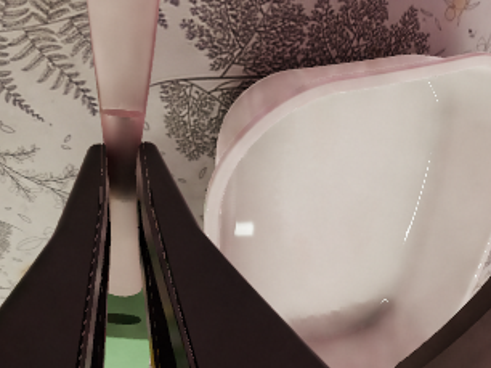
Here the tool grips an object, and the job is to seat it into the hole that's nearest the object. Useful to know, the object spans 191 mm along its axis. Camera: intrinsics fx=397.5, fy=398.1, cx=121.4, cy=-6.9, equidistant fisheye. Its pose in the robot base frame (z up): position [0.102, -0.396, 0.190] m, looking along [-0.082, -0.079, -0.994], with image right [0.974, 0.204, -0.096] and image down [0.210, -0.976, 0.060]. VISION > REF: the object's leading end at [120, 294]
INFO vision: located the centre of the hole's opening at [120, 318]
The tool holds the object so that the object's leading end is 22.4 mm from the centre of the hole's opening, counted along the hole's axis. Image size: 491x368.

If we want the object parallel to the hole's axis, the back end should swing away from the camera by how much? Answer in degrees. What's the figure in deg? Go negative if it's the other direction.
17

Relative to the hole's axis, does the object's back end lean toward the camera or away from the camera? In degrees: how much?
toward, 17 degrees

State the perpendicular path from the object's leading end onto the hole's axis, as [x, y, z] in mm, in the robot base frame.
[-0.5, -0.1, -5.0]

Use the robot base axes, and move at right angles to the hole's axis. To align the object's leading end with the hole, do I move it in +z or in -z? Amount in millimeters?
-z, 5 mm

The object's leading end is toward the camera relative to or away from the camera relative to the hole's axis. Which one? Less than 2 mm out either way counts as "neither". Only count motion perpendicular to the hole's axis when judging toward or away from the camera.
toward

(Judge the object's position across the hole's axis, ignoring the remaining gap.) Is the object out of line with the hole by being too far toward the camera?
Yes

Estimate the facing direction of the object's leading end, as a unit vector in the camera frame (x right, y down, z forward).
[-0.01, 0.93, 0.36]

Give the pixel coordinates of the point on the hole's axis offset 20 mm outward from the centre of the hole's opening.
[120, 290]

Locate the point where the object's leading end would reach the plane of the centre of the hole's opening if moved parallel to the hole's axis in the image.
[120, 327]

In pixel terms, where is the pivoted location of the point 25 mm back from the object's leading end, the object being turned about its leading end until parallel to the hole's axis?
[121, 250]
